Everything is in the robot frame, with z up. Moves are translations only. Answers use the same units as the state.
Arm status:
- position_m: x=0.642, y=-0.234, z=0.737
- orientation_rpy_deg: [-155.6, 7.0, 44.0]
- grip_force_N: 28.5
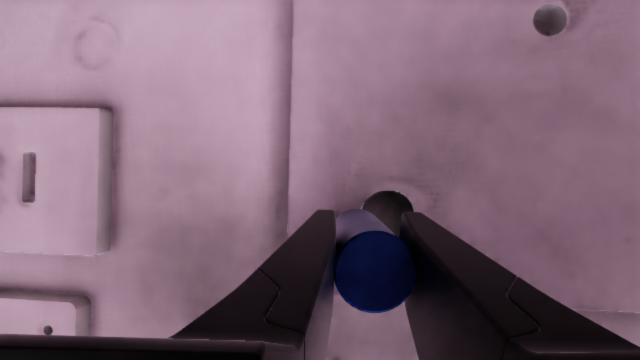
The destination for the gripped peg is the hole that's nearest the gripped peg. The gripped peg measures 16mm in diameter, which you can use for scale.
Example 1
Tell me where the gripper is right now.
x=0.642, y=-0.234, z=0.737
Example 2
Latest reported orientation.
[-155.6, 7.0, 44.0]
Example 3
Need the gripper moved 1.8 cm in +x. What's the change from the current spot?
x=0.018, y=0.000, z=0.000
